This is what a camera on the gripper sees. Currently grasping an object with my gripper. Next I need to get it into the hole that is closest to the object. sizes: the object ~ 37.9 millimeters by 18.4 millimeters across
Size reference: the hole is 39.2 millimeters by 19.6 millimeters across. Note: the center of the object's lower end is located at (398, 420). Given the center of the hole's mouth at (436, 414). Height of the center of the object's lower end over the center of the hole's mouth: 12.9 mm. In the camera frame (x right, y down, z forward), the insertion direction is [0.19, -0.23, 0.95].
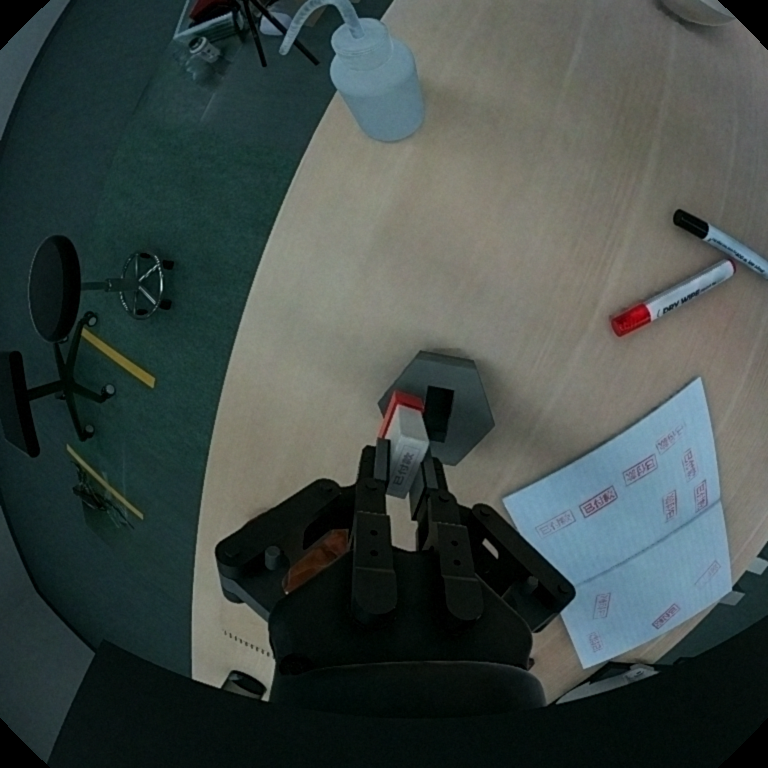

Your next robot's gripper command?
Tilt the object's tail end 10.8 deg left, pivoting on its leading end. Turn it 10.9 deg counterclockwise, as seen from its tail end. Move the object 24 mm right and 7 mm toward the camera. Then push it straight in.
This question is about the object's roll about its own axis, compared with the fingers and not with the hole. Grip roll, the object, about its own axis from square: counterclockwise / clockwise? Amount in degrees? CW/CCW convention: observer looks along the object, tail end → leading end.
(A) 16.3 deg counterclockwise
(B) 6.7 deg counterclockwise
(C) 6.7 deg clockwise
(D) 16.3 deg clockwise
C
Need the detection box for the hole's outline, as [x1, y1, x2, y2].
[417, 385, 456, 443]
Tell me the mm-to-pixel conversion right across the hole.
1.4
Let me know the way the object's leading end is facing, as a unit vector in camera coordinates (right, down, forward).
[0.00, -0.27, 0.96]
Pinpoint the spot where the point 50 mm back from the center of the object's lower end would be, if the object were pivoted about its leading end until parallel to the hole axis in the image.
(384, 451)
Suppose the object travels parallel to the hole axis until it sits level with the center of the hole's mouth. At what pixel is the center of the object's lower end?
(400, 413)
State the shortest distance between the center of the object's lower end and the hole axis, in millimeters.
25 mm
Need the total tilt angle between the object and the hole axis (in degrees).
10.8 deg
